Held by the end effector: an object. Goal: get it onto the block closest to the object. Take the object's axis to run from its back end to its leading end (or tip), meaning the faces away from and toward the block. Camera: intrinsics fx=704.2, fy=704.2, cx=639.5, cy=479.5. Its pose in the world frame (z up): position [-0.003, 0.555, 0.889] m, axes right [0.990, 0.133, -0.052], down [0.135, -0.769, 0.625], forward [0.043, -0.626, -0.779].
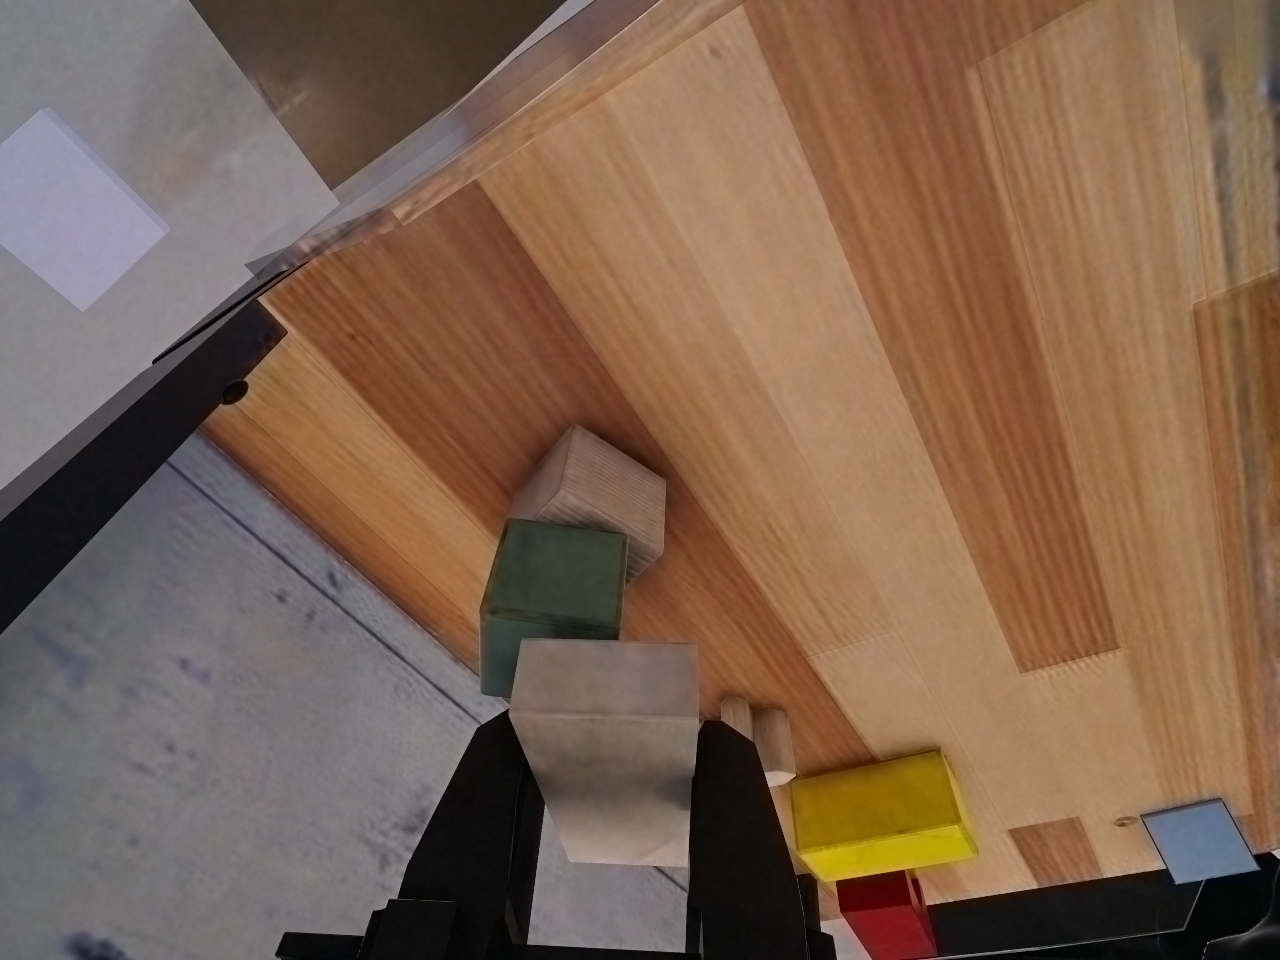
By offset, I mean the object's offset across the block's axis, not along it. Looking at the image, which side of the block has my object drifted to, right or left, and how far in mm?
Right, 18.3 mm
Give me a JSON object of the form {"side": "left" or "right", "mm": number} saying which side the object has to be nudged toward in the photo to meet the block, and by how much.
{"side": "left", "mm": 18.3}
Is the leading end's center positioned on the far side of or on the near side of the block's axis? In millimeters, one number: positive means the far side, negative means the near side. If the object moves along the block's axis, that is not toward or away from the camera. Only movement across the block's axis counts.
+11.6
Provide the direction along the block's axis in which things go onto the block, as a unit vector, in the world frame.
[0.00, 0.00, -1.00]
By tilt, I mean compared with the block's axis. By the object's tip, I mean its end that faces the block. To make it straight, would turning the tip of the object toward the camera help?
No
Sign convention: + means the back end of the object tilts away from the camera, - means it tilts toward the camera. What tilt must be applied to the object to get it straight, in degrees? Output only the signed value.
-10
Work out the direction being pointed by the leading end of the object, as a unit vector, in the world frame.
[-0.03, 0.17, -0.99]
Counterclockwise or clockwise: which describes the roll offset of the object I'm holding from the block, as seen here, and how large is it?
Counterclockwise, 9°.
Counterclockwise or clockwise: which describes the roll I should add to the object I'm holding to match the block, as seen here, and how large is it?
Clockwise, 9°.
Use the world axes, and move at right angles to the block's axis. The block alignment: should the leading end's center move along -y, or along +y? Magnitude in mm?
+y, 11.4 mm
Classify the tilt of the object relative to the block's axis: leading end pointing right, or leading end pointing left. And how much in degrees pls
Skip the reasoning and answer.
left, 1°
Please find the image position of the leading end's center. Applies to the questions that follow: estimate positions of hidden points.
(622, 741)
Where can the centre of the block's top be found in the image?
(545, 665)
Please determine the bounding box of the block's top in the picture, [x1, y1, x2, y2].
[475, 610, 622, 713]
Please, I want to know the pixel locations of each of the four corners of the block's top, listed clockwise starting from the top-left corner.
(475, 610), (622, 628), (606, 713), (477, 697)
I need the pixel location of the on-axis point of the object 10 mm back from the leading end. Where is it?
(619, 789)
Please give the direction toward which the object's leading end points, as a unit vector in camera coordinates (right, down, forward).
[0.05, -0.75, 0.66]
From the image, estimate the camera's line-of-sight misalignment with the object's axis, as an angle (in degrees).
69°
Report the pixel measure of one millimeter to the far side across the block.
2.9
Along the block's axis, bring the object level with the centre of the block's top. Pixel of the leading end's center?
(625, 706)
